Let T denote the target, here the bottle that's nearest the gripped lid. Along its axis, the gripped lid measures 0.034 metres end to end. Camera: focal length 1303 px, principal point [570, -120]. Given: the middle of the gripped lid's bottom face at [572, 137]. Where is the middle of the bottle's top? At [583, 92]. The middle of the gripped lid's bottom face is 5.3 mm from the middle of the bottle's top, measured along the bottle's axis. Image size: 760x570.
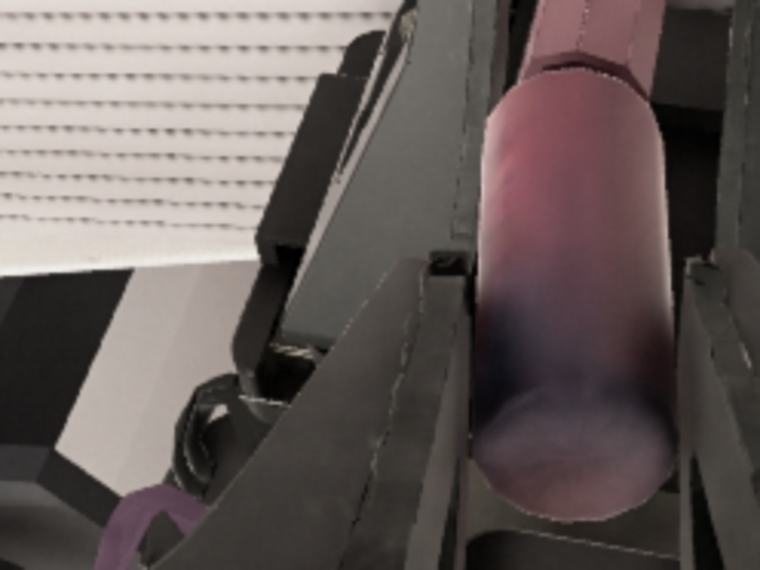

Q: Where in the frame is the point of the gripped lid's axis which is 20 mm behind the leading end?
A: [573, 305]
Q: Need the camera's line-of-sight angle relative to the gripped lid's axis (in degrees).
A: 39°
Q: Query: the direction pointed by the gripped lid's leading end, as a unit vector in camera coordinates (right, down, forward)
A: [0.00, -0.47, 0.88]
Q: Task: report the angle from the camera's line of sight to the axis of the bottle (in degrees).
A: 55°
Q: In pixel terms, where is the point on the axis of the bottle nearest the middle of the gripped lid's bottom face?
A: [573, 140]
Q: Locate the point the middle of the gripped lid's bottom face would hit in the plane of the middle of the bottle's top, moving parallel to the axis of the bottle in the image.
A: [581, 90]
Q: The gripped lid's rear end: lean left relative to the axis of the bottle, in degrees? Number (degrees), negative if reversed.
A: -8
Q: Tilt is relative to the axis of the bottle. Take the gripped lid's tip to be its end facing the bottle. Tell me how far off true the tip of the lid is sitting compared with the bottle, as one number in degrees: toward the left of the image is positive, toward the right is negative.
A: 8°
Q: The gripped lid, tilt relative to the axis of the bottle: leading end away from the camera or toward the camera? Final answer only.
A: away
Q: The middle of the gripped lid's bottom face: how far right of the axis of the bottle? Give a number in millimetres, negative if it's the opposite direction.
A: -0.2
